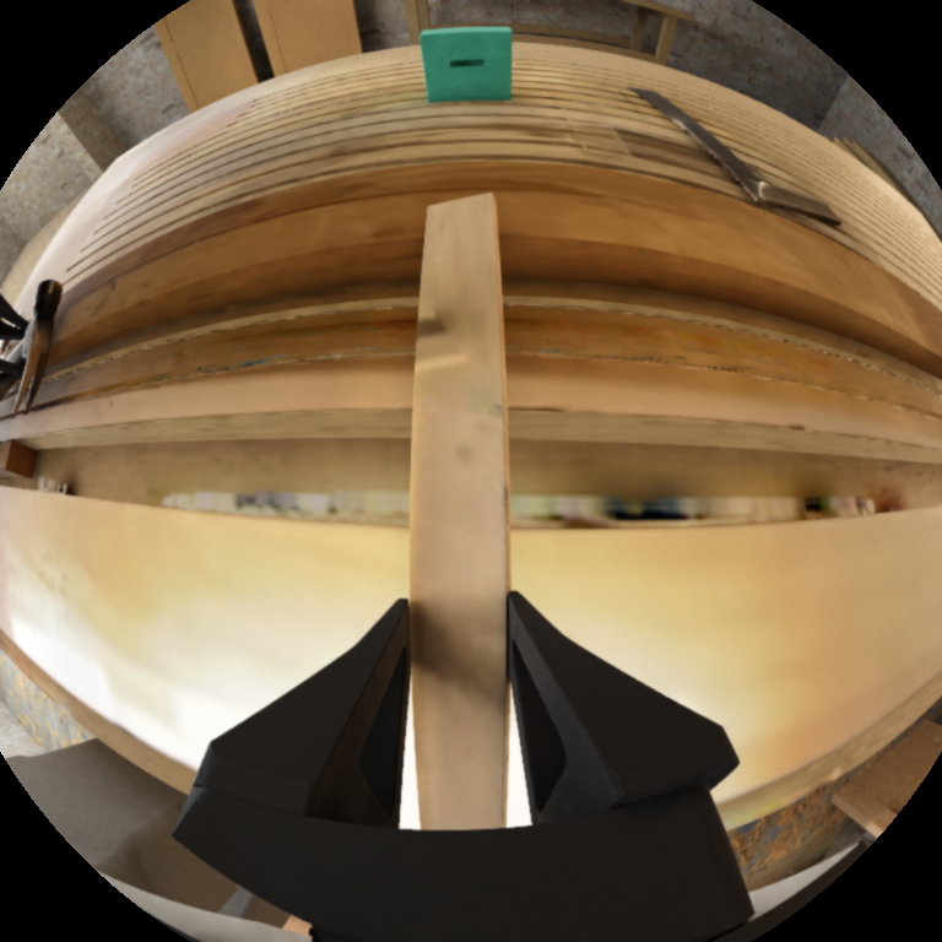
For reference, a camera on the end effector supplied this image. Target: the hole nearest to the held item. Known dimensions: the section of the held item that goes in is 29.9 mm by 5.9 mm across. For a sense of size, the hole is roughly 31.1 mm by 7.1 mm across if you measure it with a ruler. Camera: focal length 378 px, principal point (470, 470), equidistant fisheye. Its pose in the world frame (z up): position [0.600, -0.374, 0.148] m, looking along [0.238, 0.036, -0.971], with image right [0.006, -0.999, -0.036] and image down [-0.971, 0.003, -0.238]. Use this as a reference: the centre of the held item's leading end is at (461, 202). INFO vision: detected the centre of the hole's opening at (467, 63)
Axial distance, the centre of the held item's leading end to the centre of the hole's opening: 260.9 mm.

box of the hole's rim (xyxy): [449, 59, 484, 67]
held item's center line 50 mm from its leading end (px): (460, 284)
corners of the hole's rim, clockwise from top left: (449, 61), (484, 59), (484, 65), (450, 67)
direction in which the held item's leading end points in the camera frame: [-0.01, -0.98, 0.19]
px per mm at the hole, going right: 1.1
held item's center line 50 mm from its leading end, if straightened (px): (458, 279)
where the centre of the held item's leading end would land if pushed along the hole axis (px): (468, 63)

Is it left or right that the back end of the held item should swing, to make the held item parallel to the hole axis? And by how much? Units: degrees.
left, 1°

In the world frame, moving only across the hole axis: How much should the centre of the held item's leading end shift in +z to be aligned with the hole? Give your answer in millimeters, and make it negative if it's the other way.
0

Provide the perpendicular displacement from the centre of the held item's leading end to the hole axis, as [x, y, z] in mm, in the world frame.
[0.0, 0.9, 0.4]

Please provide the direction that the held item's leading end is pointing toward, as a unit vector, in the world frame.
[1.00, 0.01, 0.05]

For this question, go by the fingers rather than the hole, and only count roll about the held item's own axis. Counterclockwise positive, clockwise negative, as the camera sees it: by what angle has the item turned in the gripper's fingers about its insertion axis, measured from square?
19°

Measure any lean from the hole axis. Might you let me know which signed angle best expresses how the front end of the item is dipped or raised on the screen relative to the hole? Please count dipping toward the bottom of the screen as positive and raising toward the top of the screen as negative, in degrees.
-3°

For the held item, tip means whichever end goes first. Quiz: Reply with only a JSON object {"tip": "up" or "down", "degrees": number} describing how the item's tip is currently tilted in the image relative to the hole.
{"tip": "up", "degrees": 3}

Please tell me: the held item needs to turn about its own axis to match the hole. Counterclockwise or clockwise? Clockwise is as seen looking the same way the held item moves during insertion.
clockwise

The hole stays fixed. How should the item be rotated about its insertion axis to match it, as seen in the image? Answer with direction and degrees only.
clockwise 14 degrees

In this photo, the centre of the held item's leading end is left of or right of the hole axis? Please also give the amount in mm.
right, 1 mm
